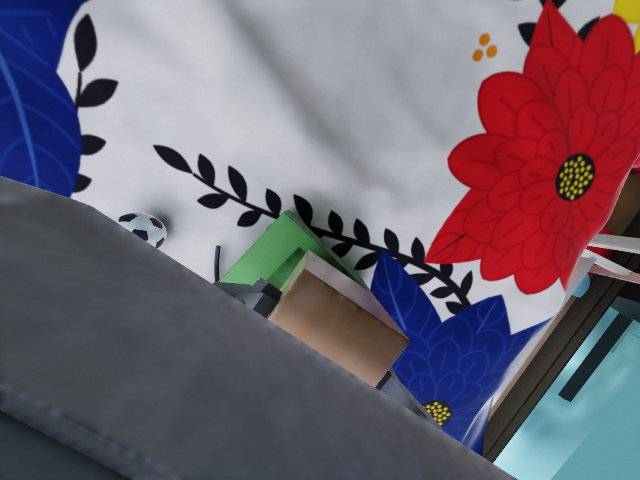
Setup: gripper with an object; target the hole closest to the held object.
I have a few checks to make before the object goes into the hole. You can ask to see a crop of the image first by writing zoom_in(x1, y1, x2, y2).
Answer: zoom_in(190, 180, 440, 430)
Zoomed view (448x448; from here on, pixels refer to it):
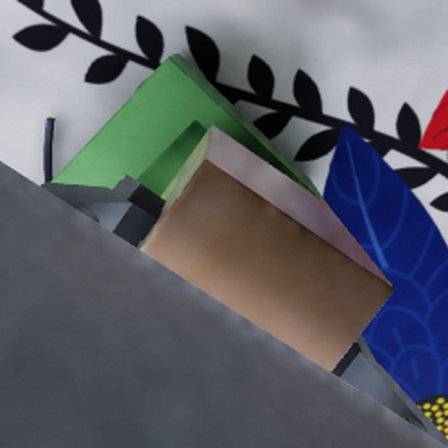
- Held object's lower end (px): (229, 221)
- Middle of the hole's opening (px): (198, 214)
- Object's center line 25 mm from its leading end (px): (230, 252)
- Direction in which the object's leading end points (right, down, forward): [-0.03, -0.10, 1.00]
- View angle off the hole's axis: 28 degrees
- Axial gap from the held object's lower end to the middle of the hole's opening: 14.1 mm
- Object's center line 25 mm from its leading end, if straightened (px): (232, 258)
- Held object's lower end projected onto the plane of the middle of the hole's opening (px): (228, 205)
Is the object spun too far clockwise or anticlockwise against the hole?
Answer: anticlockwise
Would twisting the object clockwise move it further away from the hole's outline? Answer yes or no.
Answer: No
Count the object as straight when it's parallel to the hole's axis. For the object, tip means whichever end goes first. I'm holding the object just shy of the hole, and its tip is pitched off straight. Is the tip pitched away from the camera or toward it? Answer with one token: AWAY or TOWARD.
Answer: AWAY
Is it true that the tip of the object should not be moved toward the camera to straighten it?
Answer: No
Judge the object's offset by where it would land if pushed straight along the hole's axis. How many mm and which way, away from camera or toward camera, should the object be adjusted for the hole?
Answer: 4.1 mm away from the camera.
